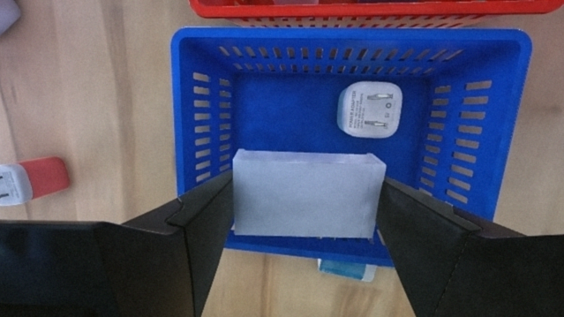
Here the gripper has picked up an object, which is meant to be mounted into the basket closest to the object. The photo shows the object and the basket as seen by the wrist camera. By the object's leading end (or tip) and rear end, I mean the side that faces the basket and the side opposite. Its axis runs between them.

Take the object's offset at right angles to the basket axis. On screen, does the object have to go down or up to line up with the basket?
Up
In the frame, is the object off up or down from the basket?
down
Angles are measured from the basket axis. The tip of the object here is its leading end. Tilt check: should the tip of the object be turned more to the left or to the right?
right
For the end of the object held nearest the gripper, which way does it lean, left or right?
right
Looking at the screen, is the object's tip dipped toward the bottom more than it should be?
No
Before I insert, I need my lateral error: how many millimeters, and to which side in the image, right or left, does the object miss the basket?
10.8 mm, left
